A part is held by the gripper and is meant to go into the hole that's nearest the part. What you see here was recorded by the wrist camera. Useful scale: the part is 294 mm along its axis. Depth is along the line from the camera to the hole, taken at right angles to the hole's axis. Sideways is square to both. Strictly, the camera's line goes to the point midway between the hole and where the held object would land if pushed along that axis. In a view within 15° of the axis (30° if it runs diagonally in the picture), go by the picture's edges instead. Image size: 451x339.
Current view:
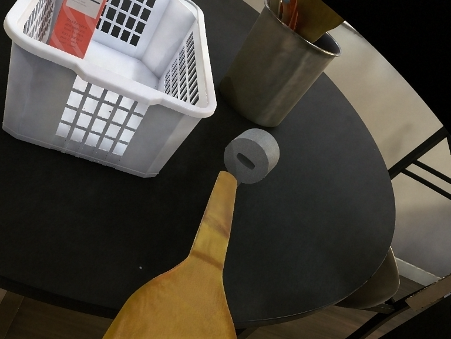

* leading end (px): [228, 175]
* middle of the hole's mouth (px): [245, 161]
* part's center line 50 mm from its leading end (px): [223, 193]
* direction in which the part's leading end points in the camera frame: [0.10, -0.30, 0.95]
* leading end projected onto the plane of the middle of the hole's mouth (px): [242, 163]
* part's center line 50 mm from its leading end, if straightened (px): [204, 197]
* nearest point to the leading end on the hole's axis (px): [231, 173]
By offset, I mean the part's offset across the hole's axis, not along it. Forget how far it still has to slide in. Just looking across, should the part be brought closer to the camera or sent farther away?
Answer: closer
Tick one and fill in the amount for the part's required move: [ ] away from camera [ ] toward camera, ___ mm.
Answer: Toward camera, 4.8 mm
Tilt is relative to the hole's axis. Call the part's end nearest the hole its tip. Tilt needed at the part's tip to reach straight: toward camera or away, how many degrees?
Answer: Toward, 18.6°
